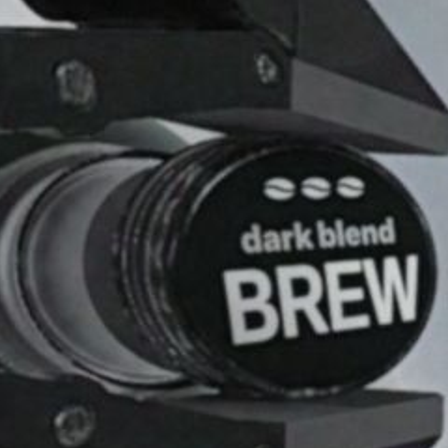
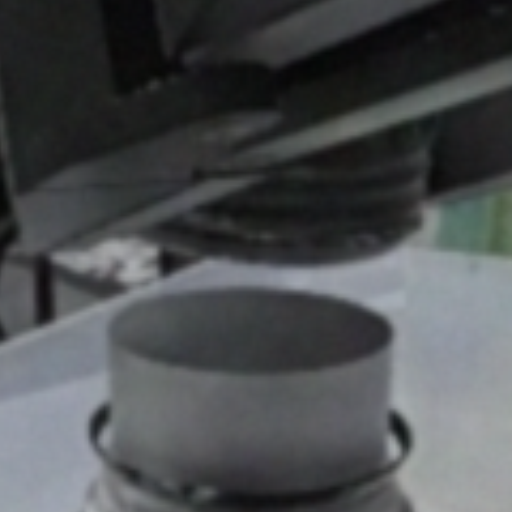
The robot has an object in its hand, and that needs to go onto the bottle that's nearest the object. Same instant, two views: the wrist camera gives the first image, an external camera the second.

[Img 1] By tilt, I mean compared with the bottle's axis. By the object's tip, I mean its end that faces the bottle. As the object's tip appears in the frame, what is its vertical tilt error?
Tip tilted up
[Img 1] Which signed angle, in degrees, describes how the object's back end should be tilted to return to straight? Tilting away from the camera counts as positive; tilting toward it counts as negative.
+7°
